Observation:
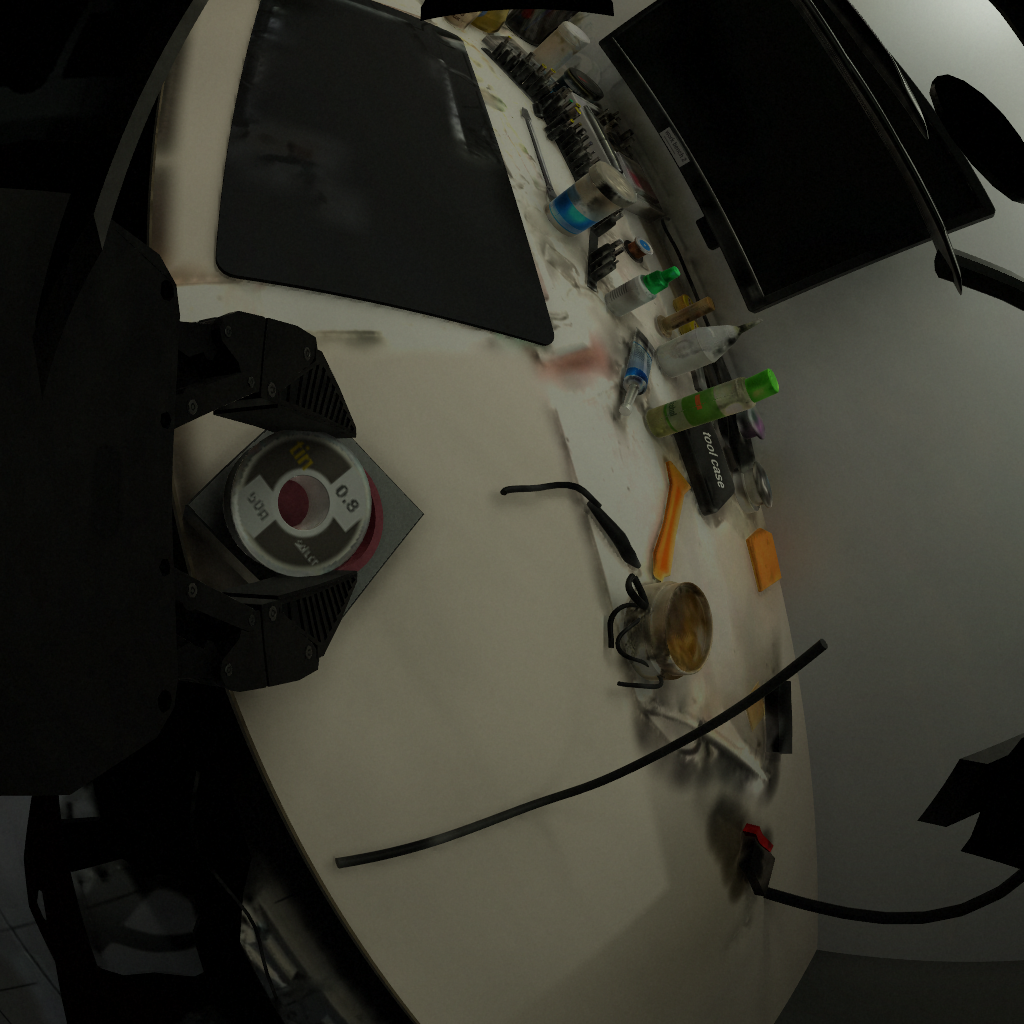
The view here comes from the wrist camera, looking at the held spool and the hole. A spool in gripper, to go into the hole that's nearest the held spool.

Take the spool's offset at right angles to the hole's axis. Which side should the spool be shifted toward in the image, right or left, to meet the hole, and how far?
Right, 19 mm
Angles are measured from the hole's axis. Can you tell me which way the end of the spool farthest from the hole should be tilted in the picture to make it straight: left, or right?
Left
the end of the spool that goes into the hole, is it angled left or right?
left
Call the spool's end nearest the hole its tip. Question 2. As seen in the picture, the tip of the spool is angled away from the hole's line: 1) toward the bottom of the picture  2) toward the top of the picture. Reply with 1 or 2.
2
